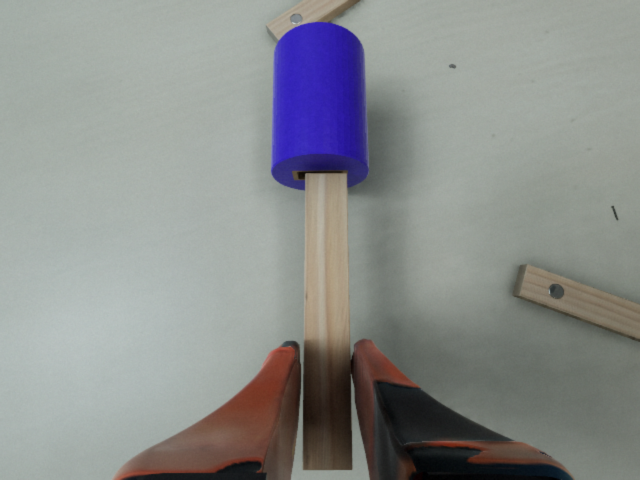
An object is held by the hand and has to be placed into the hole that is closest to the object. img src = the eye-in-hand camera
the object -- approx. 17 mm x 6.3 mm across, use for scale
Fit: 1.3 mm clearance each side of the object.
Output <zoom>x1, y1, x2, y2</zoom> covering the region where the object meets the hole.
<zoom>220, 130, 450, 360</zoom>
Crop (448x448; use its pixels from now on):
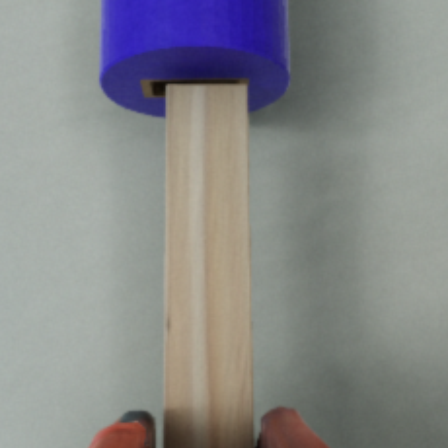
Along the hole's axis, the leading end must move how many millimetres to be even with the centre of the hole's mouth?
2.7 mm
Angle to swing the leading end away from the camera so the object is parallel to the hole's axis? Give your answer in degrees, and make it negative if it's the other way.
-1
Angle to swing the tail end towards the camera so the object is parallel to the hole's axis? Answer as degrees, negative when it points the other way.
-1
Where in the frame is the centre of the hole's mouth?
[194, 88]
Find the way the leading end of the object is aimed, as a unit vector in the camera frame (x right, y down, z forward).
[0.00, -0.98, 0.19]
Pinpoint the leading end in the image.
[206, 88]
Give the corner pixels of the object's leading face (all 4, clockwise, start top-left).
[166, 82], [247, 82], [245, 94], [167, 94]
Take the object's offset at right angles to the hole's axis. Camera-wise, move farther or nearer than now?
Farther
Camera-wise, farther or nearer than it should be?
Nearer
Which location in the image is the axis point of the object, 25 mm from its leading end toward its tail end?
[207, 203]
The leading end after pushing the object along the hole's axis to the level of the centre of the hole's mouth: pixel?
[206, 76]
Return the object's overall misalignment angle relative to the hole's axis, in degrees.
1
